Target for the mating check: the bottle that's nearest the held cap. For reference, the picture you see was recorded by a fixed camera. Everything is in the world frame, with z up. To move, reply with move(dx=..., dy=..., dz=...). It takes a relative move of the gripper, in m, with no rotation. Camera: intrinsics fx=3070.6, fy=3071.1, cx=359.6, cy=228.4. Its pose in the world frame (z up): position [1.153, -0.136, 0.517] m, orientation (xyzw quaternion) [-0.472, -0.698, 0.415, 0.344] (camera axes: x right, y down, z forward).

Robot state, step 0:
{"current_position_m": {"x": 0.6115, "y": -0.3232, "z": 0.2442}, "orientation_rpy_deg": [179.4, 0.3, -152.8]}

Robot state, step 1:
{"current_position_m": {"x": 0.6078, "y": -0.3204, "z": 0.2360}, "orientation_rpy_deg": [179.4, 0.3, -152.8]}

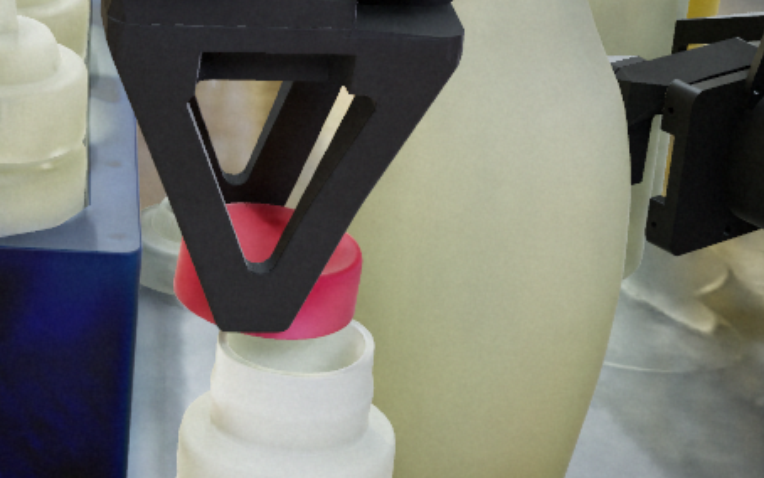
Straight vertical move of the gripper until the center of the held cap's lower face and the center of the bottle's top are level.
move(dx=0.0000, dy=0.0000, dz=-0.0035)
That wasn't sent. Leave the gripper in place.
move(dx=0.0000, dy=0.0000, dz=0.0000)
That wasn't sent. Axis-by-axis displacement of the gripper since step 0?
{"x": -0.0037, "y": 0.0028, "z": -0.0082}
